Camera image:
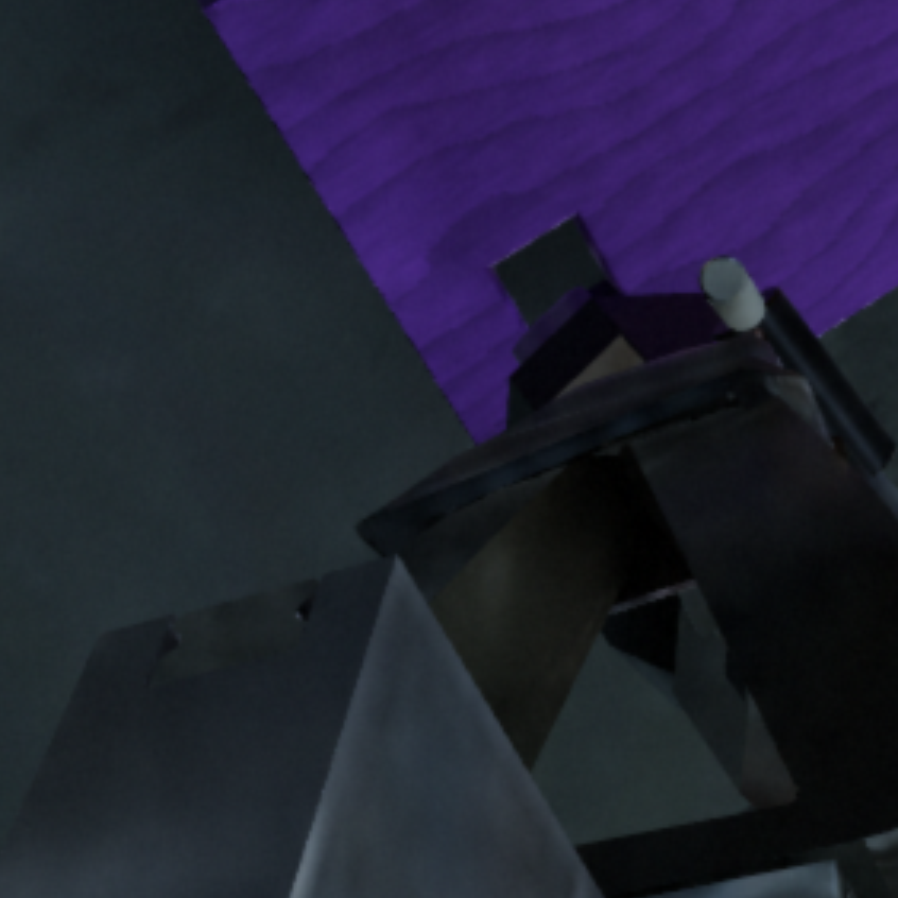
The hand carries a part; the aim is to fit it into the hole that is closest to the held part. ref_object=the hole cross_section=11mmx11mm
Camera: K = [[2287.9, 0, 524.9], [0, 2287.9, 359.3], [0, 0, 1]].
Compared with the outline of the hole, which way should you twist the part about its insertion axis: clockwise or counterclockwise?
Twist it clockwise.
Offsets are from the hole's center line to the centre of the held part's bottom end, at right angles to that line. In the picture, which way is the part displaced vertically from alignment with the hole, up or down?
Up
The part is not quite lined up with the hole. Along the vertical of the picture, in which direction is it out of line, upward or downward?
Upward
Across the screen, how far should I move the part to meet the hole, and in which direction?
5 mm to the right
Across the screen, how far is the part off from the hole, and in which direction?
5 mm to the left
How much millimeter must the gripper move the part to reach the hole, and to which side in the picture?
5 mm to the right
